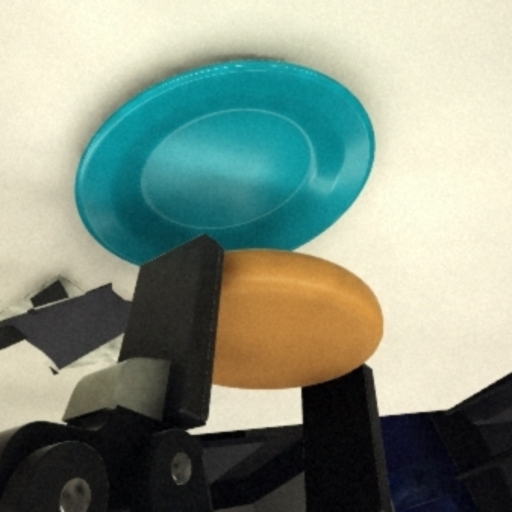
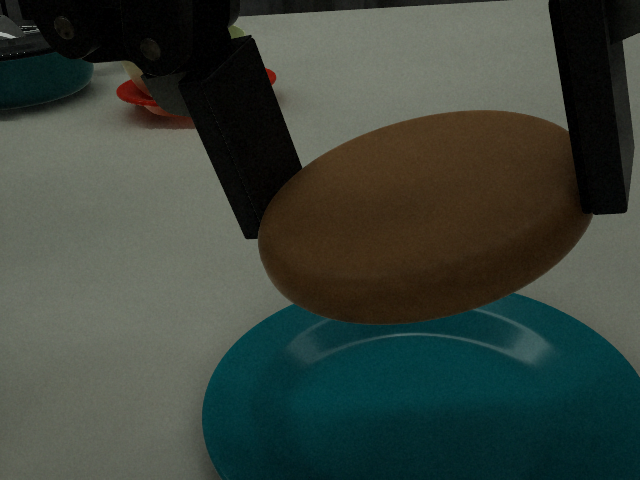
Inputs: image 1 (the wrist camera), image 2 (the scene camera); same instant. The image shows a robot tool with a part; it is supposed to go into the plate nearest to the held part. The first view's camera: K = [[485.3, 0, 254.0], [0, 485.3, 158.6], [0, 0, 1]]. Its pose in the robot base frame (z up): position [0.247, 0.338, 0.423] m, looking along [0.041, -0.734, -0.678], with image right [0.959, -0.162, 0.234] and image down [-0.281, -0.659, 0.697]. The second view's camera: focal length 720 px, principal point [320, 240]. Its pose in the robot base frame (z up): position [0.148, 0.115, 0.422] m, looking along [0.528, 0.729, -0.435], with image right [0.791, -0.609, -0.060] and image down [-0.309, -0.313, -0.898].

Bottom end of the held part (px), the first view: [260, 311]
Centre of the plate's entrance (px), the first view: [233, 189]
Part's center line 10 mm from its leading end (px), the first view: [260, 346]
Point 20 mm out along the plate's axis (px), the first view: [246, 238]
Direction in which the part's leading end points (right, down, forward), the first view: [0.02, -0.70, 0.72]
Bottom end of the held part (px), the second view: [424, 224]
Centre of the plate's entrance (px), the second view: [417, 383]
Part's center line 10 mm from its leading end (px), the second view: [413, 181]
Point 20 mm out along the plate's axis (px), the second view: [417, 309]
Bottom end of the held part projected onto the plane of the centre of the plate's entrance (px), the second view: [423, 394]
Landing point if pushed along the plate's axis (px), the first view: [230, 198]

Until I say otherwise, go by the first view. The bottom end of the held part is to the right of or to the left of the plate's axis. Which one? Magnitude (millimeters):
Left, 1.7 mm

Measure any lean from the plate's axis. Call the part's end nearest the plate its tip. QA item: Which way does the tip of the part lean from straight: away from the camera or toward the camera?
The tip leans 4° away from the camera.

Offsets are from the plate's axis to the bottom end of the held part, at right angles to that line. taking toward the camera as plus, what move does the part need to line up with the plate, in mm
+3.8 mm

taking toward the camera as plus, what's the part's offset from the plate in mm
-3.8 mm
